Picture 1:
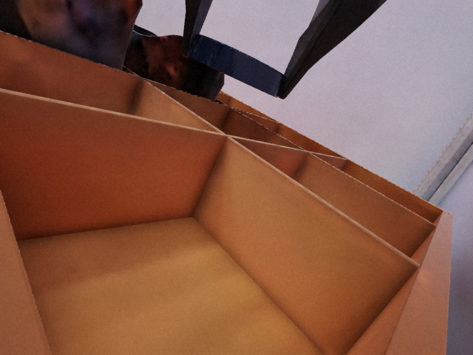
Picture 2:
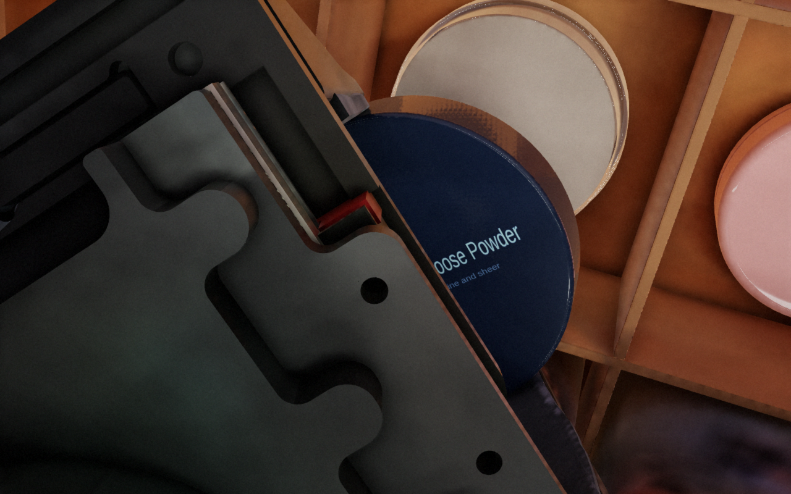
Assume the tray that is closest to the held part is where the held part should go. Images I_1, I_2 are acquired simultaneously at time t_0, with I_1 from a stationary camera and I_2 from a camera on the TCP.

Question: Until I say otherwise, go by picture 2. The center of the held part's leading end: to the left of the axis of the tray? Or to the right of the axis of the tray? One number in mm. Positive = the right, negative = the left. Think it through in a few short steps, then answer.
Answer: Leading end at (423, 247), tray at (484, 155)
Gap along the axis ≈ 22.7 mm
Pushed straight in, it lands at (448, 208)
Its miss has a component of 34.8 px to the left
Scale that way ≈ 4.34 px/mm
Offset = 34.8 / 4.34 = 8.0 mm
So: -8.0
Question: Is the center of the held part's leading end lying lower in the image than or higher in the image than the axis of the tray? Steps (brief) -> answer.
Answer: Leading end at (423, 247), tray at (484, 155)
Gap along the axis ≈ 22.7 mm
Pushed straight in, it lands at (448, 208)
Its miss has a component of 56.4 px toward the bottom of the picture
Scale that way ≈ 4.15 px/mm
Offset = 56.4 / 4.15 = 13.6 mm
So: lower
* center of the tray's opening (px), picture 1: (229, 116)
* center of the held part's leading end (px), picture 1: (234, 77)
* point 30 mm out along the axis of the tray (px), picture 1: (248, 71)
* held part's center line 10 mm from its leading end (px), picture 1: (240, 62)
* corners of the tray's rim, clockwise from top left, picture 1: (144, 78), (230, 106), (306, 150), (227, 134)
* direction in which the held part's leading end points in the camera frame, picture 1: [-0.40, 0.86, 0.33]
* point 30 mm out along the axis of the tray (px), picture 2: (455, 202)
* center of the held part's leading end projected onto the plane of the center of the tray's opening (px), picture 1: (221, 109)
